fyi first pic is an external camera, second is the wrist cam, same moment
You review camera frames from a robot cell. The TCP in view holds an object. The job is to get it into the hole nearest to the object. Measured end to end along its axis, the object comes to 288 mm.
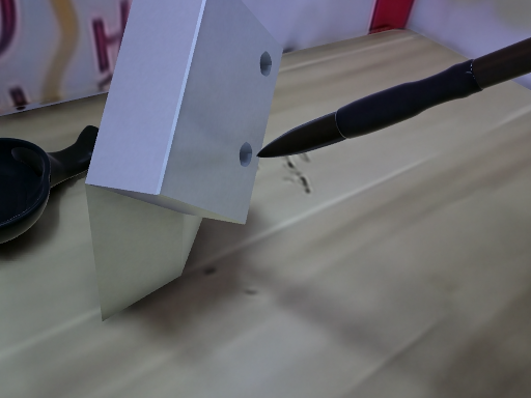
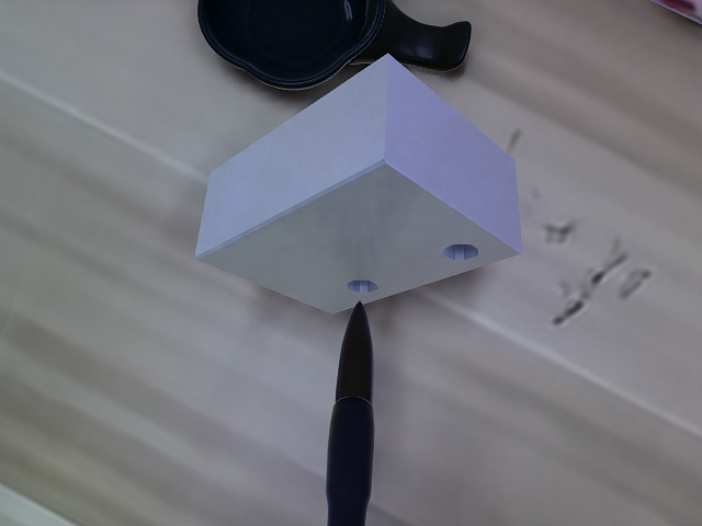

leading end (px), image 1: (256, 155)
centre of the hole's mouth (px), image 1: (245, 154)
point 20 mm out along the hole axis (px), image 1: (298, 159)
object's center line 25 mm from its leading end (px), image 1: (316, 134)
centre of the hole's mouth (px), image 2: (362, 286)
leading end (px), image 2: (359, 301)
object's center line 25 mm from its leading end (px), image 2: (355, 373)
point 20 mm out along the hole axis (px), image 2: (358, 355)
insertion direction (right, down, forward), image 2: [0.05, -0.90, 0.44]
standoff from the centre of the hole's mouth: 4.6 mm
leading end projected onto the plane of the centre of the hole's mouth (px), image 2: (360, 285)
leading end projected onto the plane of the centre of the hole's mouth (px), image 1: (245, 154)
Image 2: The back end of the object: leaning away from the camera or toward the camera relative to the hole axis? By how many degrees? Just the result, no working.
toward, 23°
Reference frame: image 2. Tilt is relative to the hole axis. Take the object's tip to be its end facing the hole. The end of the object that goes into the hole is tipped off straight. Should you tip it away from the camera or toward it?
toward
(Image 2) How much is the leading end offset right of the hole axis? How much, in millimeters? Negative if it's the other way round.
-0.4
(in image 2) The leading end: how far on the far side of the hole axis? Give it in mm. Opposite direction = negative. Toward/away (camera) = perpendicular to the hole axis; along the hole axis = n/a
-0.2
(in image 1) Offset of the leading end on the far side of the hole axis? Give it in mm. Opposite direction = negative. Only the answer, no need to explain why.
-0.5
